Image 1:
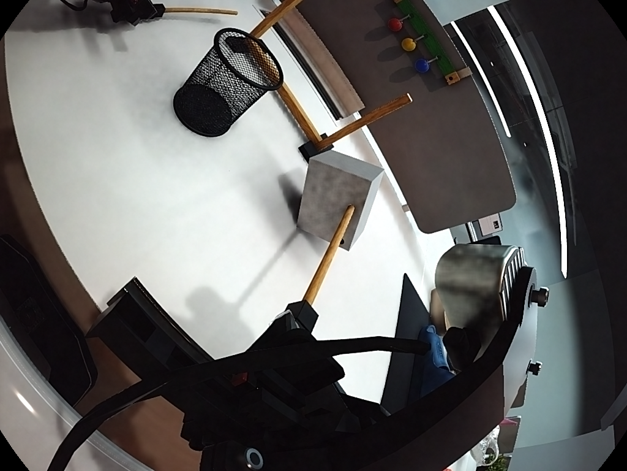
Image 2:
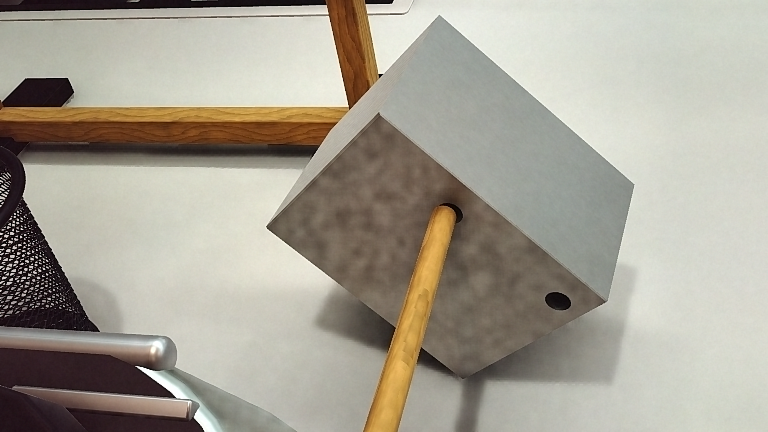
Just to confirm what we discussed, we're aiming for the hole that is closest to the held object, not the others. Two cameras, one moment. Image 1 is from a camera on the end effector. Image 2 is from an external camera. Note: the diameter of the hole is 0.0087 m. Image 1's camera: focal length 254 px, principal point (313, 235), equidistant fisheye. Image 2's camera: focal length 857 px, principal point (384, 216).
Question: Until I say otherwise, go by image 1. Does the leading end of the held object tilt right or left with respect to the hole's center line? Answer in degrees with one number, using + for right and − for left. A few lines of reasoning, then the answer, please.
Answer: Leading end at (351, 207)
50 mm back along its center line: (341, 229)
If it were straight, that would be at (333, 225)
The difference has a component of 7.4 px right
At about 0.96 px/mm, that's 7.4 / 0.96 = 7.7 mm
Its rear end leans asin(7.7 / 50) = 9° that way, so its leading end points left
So: -9
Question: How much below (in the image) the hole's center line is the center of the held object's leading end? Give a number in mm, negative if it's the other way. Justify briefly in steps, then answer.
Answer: Leading end at (351, 207), hole at (351, 208)
Gap along the axis ≈ 1.7 mm
Pushed straight in, it lands at (351, 206)
Its miss has a component of 1.3 px up in the image
Scale that way ≈ 0.8 px/mm
Offset = 1.3 / 0.8 = 1.6 mm
So: -1.6
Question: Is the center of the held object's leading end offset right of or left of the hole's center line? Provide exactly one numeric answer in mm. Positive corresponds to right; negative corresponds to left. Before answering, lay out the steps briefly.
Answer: Leading end at (351, 207), hole at (351, 208)
Gap along the axis ≈ 1.7 mm
Pushed straight in, it lands at (351, 206)
Its miss has a component of 0.4 px right
Scale that way ≈ 0.83 px/mm
Offset = 0.4 / 0.83 = 0.5 mm
So: +0.5
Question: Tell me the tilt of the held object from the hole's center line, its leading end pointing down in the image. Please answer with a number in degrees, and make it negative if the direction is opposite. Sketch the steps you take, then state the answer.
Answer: Leading end at (351, 207)
50 mm back along its center line: (341, 229)
If it were straight, that would be at (333, 225)
The difference has a component of 2.9 px down in the image
At about 0.9 px/mm, that's 2.9 / 0.9 = 3.2 mm
Its rear end leans asin(3.2 / 50) = 4° that way, so its leading end points up in the image
So: -4
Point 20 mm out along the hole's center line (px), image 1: (345, 214)
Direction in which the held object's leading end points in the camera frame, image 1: [0.32, -0.52, 0.79]
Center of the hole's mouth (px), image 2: (449, 213)
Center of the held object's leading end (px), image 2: (444, 213)
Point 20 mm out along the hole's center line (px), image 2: (431, 254)
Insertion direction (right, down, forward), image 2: [0.34, -0.64, 0.69]
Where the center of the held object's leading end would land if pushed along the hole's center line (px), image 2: (446, 210)
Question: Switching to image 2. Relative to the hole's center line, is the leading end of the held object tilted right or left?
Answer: Left
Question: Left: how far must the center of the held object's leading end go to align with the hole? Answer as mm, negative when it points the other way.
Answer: -1.5
